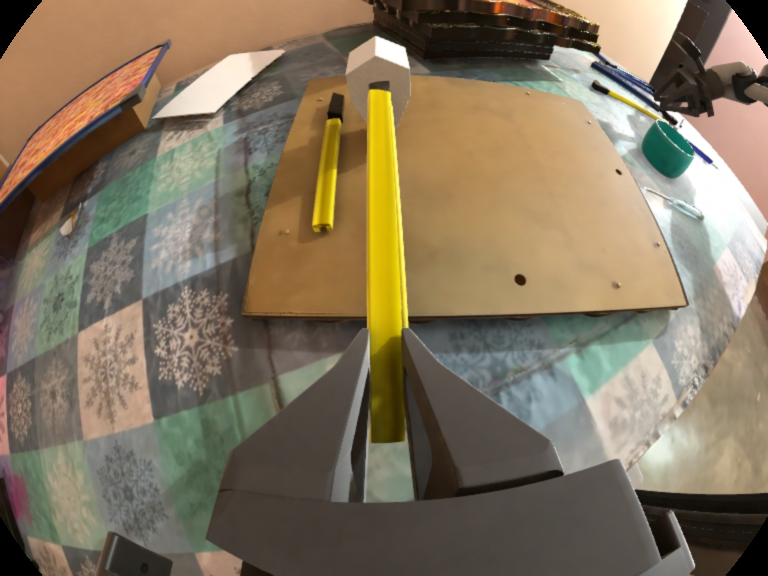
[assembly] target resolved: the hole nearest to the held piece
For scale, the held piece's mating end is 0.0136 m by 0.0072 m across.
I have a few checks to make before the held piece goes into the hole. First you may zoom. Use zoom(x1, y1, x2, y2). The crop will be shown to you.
zoom(310, 50, 430, 170)
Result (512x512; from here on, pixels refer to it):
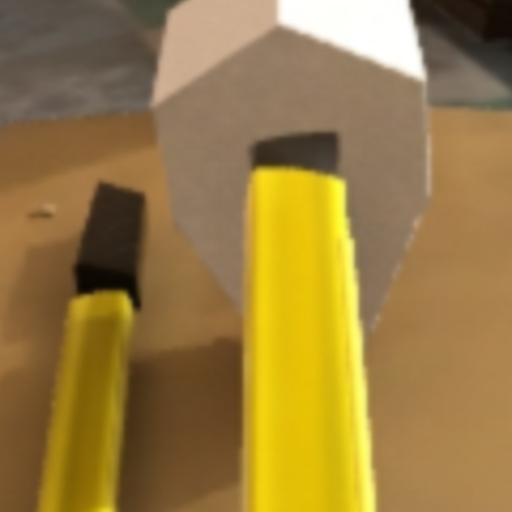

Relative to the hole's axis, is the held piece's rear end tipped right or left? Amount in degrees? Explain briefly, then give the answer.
Leading end at (295, 187)
50 mm back along its center line: (302, 442)
If it were straight, that would be at (299, 393)
The difference has a component of 1.8 px right
At about 8.76 px/mm, that's 1.8 / 8.76 = 0.2 mm
Its rear end leans asin(0.2 / 50) = 0° that way
Final answer: 0°

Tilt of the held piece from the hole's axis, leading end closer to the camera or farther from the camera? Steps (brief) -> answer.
If it were straight, the held piece would be seen about 28° from end-on
It's seen about 37° from end-on
Its rear end leans 37 - 28 = 9° farther from the camera, so its leading end points closer to the camera
Final answer: closer

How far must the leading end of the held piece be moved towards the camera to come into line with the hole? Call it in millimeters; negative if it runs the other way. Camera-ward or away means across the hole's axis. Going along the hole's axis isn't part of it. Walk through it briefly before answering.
Leading end at (295, 187), hole at (295, 155)
Gap along the axis ≈ 26.8 mm
Pushed straight in, it lands at (294, 111)
Its miss has a component of 44.6 px closer to the camera
Scale that way ≈ 5.35 px/mm
Offset = 44.6 / 5.35 = 8.3 mm
Final answer: -8.3

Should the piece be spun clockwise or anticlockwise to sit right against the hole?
anticlockwise

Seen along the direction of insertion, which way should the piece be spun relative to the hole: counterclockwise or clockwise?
It should be spun counterclockwise.
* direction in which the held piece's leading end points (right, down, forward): [-0.02, -0.96, 0.28]
